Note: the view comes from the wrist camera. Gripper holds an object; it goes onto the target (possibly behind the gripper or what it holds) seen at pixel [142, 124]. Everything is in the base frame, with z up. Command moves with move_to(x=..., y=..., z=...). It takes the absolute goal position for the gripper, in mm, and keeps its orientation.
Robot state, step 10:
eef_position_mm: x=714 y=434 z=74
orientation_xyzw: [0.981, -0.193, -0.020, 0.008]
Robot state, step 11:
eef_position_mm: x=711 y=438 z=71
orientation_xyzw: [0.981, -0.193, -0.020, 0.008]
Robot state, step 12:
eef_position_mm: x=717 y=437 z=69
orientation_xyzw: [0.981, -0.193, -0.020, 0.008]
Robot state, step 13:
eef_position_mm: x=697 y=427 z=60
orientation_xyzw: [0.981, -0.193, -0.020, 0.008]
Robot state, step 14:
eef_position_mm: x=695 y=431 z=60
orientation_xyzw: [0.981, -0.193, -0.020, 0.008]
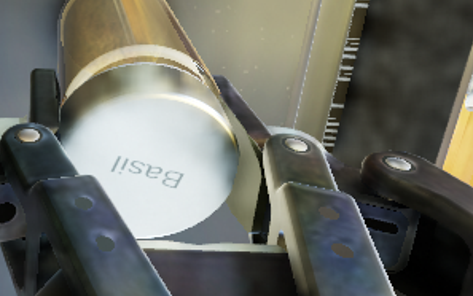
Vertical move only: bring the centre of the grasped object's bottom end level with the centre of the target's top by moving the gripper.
move_to(x=695, y=431, z=56)
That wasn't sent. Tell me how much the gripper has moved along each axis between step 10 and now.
x=-19 y=-3 z=-14
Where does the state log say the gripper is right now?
x=695 y=431 z=60
